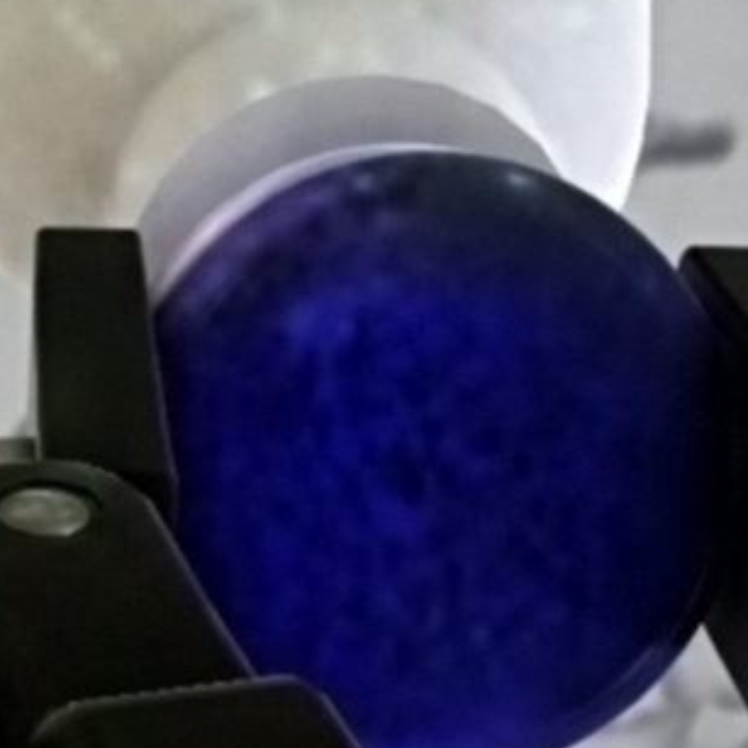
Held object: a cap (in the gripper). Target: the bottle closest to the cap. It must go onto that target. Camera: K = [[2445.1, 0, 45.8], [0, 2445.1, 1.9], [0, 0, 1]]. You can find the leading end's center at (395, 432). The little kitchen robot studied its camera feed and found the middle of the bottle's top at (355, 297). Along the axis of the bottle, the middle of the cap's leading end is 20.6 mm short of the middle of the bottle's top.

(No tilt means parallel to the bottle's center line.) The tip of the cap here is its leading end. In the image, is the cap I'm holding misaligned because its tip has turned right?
No

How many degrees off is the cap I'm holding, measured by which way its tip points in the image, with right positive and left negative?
-7°

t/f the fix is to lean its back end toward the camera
false

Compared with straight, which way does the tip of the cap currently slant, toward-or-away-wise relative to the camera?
Away from the camera

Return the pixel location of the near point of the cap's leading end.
(289, 159)

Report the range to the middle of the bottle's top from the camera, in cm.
19.0 cm

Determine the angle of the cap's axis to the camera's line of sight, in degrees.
13 deg

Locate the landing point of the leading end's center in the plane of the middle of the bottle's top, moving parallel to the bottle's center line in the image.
(351, 304)

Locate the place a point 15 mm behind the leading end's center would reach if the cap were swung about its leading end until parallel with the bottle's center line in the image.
(433, 546)

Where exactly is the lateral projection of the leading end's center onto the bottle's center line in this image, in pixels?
(399, 424)
